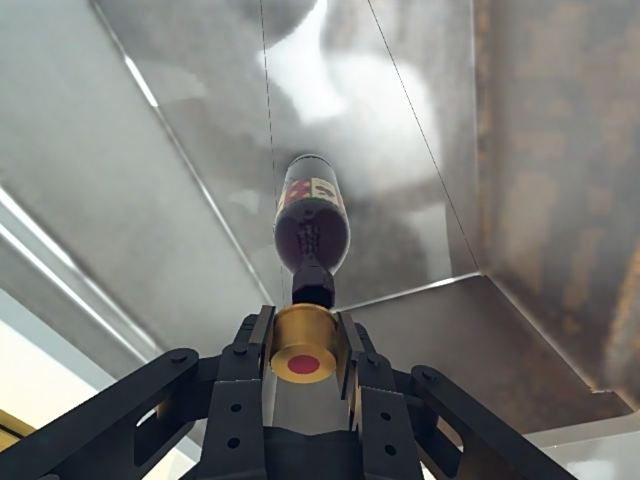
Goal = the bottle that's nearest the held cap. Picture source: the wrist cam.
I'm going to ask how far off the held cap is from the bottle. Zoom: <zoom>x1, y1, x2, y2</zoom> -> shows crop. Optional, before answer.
<zoom>240, 240, 370, 370</zoom>
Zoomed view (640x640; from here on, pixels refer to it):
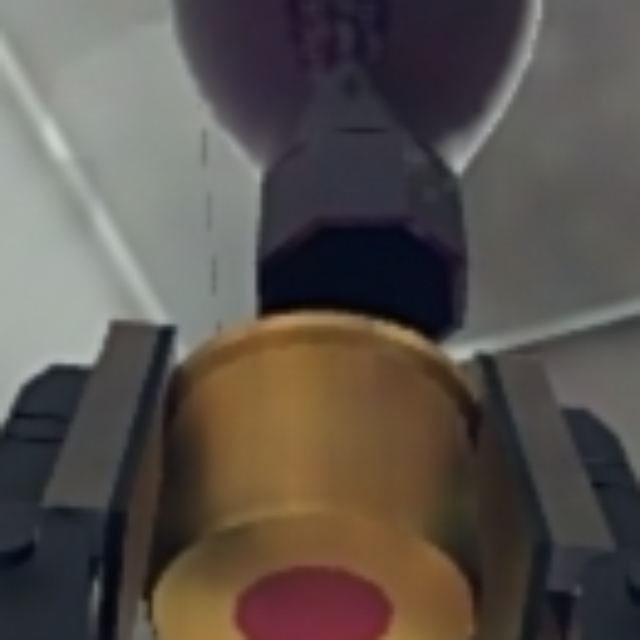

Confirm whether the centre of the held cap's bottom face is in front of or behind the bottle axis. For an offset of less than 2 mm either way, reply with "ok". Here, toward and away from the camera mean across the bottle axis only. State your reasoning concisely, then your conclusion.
Leading end at (319, 430), bottle at (362, 296)
Gap along the axis ≈ 22.3 mm
Pushed straight on, it lands at (322, 277)
Its miss has a component of 18.9 px toward the viewer
Scale that way ≈ 6.49 px/mm
Offset = 18.9 / 6.49 = 2.9 mm
So: in front

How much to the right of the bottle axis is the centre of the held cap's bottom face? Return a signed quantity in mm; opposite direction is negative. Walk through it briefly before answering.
Leading end at (319, 430), bottle at (362, 296)
Gap along the axis ≈ 22.3 mm
Pushed straight on, it lands at (322, 277)
Its miss has a component of 40.3 px to the left
Scale that way ≈ 8.67 px/mm
Offset = 40.3 / 8.67 = 4.6 mm
So: -4.6
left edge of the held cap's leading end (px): (154, 431)
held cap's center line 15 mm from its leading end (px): (315, 564)
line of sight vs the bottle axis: 43°
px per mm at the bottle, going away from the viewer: 6.4
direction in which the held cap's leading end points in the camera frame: [-0.02, -0.53, 0.85]
